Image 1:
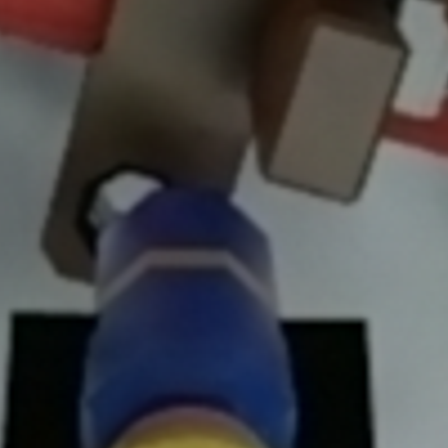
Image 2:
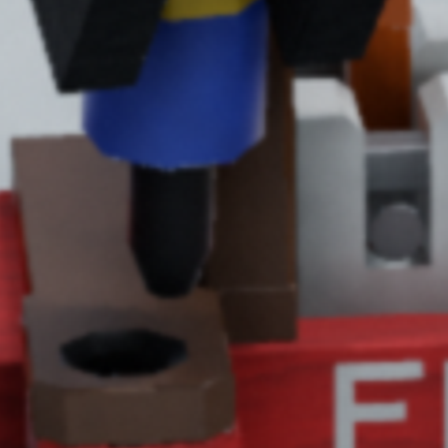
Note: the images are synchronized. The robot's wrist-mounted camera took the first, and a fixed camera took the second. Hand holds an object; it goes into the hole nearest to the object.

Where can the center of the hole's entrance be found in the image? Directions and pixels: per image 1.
[131, 219]

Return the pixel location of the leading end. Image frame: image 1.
[183, 204]

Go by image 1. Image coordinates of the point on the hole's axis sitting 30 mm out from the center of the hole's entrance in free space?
[116, 325]

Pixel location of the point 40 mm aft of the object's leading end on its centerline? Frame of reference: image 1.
[186, 384]

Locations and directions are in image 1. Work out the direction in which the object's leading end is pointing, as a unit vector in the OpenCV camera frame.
[-0.01, -0.44, 0.90]

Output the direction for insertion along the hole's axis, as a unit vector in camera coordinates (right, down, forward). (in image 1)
[0.01, -0.39, 0.92]

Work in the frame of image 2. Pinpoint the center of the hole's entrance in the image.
[123, 353]

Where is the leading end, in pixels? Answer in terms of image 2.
[169, 290]

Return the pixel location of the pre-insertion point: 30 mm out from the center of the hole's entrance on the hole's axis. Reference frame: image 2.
[116, 53]

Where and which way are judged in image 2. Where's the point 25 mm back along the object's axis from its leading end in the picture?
[174, 46]

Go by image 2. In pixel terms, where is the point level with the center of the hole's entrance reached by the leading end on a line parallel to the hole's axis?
[170, 333]

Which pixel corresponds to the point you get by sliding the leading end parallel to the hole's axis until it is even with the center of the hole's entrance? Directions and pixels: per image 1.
[184, 192]

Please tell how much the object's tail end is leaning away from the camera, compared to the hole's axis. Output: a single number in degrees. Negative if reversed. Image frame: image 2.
-3

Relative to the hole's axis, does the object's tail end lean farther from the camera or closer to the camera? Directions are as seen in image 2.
Closer

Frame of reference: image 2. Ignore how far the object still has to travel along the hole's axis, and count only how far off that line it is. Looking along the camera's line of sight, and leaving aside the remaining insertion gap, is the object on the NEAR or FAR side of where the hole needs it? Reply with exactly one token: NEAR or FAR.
FAR

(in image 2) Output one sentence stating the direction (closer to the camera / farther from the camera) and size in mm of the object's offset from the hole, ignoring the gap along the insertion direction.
The object is 4.9 mm farther from the camera.

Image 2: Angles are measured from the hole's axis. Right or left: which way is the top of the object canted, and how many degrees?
Right, 2 degrees

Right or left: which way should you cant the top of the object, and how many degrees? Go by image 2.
Left, 2 degrees

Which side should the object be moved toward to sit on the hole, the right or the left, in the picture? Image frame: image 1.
left
